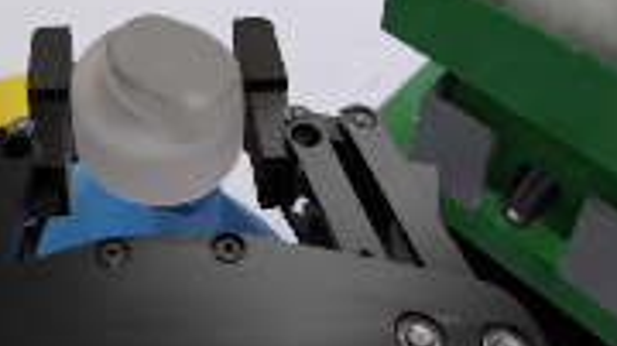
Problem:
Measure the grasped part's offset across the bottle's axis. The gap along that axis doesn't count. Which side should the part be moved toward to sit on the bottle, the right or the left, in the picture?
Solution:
right

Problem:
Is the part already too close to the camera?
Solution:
Yes

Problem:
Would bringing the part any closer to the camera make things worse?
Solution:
Yes

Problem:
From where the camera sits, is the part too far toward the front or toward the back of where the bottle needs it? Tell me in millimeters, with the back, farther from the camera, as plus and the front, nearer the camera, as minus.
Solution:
-8.1 mm
